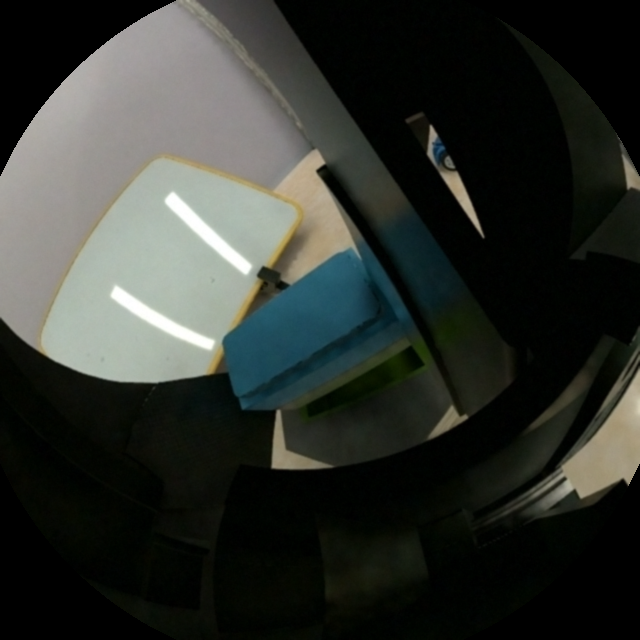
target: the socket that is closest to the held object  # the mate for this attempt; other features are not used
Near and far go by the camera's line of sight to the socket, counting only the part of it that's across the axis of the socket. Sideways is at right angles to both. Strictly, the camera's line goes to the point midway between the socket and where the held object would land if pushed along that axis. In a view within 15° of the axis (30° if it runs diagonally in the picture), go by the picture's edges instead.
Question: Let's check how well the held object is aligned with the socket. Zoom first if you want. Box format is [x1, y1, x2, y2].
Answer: [200, 250, 460, 510]
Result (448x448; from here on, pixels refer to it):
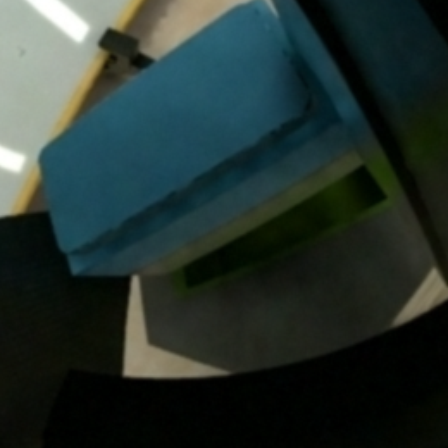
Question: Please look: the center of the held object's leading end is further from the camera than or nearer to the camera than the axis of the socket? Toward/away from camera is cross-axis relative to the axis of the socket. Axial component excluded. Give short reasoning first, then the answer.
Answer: Leading end at x=235, y=174, socket at x=266, y=201
Gap along the axis ≈ 13.4 mm
Pushed straight in, it lands at x=256, y=192
Its miss has a component of 13.4 px further from the camera
Scale that way ≈ 2.79 px/mm
Offset = 13.4 / 2.79 = 4.8 mm
So: Further
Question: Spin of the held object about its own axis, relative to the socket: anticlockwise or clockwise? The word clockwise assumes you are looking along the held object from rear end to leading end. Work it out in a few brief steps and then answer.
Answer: Across its leading end, its midline runs from x=147, y=226 to x=334, y=113
Matched to the socket, that would run from x=144, y=219 to x=339, y=120
So it's rolled about 4° anticlockwise
So: Anticlockwise
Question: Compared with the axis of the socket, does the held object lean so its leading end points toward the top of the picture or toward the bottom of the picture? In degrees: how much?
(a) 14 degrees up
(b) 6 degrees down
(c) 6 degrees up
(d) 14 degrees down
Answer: c
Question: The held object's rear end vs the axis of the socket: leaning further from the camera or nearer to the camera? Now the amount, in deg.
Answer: Nearer, 14 degrees
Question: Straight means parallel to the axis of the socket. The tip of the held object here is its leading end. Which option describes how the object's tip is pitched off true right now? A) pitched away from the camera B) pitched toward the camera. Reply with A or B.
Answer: A
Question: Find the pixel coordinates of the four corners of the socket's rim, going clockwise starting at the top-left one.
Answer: x=171, y=200, x=342, y=108, x=388, y=197, x=187, y=289
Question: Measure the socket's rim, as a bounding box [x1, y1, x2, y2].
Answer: [171, 108, 388, 289]
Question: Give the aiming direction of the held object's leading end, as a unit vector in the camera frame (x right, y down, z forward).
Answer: [0.44, 0.29, 0.85]
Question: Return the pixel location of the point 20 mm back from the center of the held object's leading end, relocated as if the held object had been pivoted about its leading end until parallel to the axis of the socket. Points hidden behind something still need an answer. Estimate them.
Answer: x=195, y=142
